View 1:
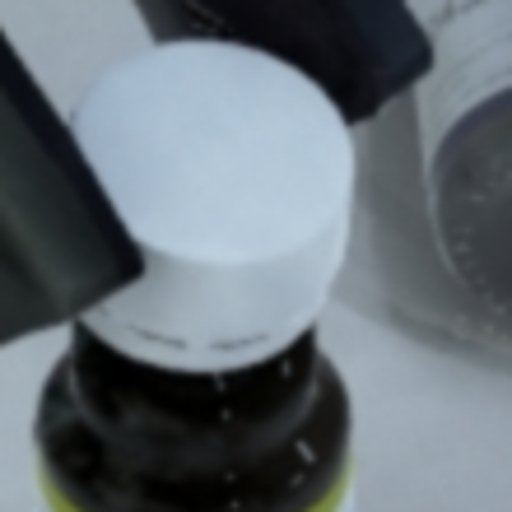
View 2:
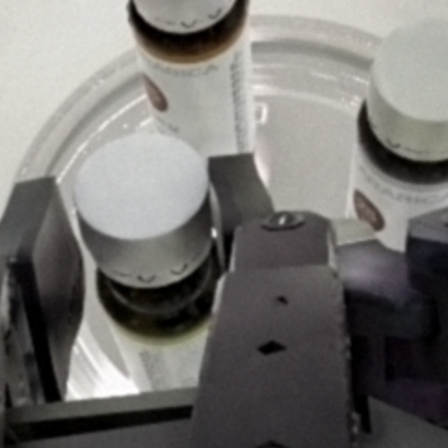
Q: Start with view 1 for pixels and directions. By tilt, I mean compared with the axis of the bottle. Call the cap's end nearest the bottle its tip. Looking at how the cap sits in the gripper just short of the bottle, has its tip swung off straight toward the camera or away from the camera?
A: Its tip has swung 8° away from the camera.
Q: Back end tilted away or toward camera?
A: toward
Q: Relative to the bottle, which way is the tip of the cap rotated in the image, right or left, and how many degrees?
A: Left, 7 degrees
